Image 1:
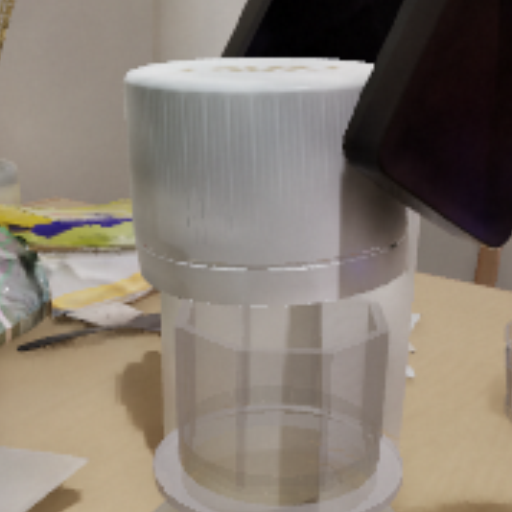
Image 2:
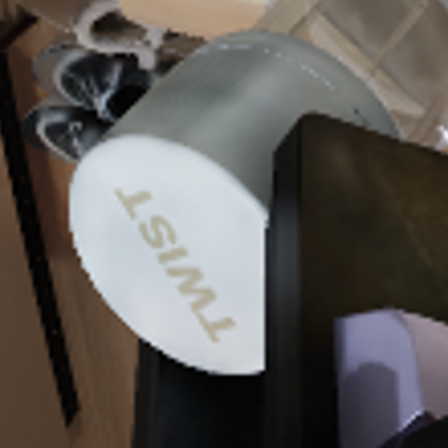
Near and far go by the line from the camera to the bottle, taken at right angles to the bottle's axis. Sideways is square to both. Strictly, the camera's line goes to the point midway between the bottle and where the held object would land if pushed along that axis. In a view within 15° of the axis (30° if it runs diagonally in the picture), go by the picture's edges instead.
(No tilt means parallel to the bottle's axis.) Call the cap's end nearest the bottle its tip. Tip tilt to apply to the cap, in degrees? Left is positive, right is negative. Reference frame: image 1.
+4.9°

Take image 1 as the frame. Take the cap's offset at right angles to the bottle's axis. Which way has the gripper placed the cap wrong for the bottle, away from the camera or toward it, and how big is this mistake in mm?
Away from the camera, 1.4 mm.

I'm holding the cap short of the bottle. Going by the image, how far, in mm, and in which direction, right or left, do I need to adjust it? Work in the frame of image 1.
1.0 mm, right
